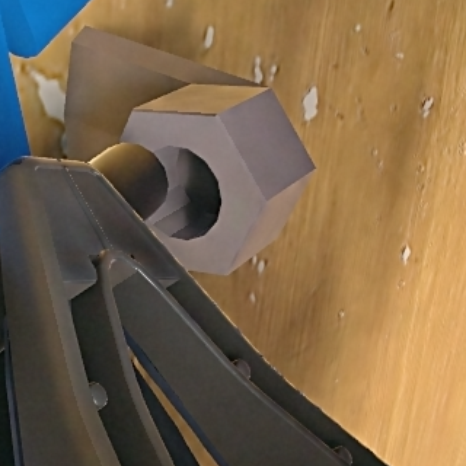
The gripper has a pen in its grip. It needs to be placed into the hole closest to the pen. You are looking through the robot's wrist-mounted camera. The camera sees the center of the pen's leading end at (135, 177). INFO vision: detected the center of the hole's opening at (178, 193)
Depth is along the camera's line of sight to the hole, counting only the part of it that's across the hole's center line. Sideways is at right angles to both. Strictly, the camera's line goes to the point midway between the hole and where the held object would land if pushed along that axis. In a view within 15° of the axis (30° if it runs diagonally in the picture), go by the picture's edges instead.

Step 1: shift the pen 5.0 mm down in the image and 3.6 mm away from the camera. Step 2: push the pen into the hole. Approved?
No. Swing the pen's rear end 6 deg up in the image and 6 deg away from the camera, pivoting on its leading end. Then make that move, and guide it straight in.
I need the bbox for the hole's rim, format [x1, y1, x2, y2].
[137, 146, 221, 239]
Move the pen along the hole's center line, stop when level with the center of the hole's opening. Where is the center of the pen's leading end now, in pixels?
(179, 154)
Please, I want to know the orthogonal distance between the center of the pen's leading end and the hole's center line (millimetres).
6.1 mm
